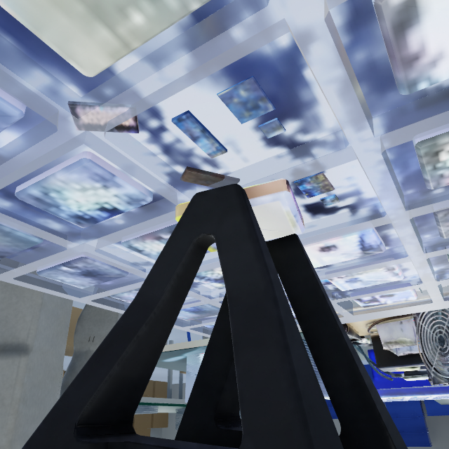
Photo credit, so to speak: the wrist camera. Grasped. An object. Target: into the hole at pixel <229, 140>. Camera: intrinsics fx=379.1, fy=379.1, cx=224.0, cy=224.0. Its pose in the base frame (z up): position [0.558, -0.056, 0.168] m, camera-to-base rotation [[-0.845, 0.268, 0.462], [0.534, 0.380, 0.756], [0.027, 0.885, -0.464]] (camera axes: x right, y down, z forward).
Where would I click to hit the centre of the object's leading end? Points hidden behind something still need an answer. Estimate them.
(242, 211)
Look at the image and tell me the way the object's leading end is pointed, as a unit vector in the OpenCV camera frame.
[-0.06, -0.89, 0.46]
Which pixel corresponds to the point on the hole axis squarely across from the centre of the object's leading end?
(230, 151)
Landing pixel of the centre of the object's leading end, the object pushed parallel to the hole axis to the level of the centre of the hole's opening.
(241, 202)
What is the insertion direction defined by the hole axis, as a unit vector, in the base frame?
[0.00, 0.00, -1.00]
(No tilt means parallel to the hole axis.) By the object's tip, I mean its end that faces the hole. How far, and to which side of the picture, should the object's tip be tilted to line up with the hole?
2° to the right
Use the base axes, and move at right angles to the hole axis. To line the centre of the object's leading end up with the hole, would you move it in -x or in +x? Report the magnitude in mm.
11.8 mm -x
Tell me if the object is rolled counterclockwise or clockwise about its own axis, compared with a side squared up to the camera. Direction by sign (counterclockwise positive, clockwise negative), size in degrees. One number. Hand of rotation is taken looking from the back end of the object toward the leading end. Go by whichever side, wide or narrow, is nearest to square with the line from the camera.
+15
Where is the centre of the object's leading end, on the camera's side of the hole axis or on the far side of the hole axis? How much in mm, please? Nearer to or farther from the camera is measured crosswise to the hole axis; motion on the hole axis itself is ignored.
28.6 mm to the far side
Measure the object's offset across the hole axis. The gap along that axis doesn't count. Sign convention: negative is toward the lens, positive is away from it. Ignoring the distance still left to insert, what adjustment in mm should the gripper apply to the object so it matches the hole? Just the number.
-28.6
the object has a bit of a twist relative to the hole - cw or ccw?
cw
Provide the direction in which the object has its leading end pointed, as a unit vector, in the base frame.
[0.03, -0.02, -1.00]
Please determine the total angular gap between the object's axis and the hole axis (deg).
2
